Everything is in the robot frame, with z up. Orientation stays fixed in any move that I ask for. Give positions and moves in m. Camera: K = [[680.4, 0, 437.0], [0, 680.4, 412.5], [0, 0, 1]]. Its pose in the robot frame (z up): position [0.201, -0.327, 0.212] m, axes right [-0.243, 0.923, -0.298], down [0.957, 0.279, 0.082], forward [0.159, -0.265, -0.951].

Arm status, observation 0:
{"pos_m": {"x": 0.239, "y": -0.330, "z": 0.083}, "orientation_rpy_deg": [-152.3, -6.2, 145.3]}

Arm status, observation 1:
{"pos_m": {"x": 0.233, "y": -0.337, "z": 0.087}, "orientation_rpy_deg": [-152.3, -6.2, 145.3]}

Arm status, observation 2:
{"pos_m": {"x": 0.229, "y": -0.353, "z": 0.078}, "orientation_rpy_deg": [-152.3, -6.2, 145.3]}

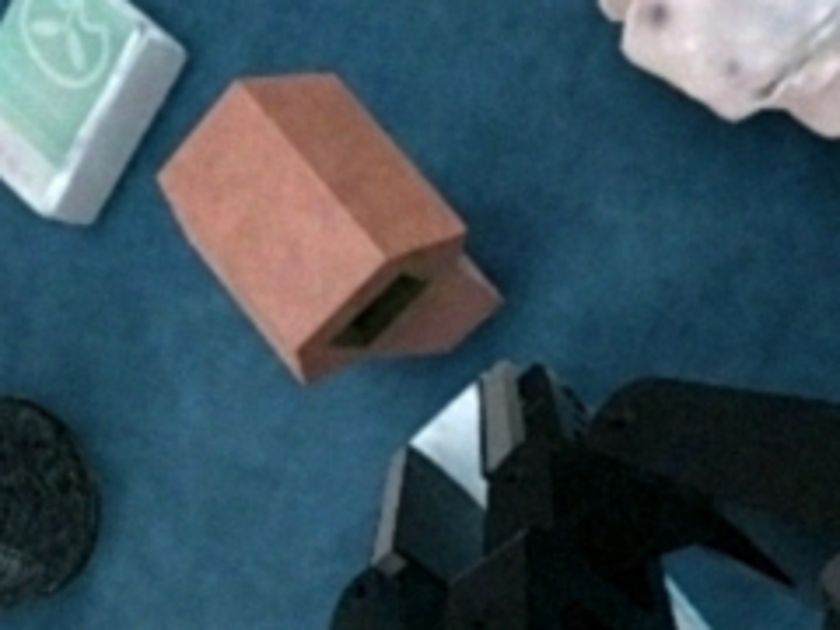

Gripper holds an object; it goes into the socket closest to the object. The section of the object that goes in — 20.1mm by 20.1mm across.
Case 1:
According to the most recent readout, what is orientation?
[-152.3, -6.2, 145.3]
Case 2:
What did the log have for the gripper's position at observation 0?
{"x": 0.239, "y": -0.330, "z": 0.083}
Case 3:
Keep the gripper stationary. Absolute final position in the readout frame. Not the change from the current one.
{"x": 0.229, "y": -0.353, "z": 0.078}
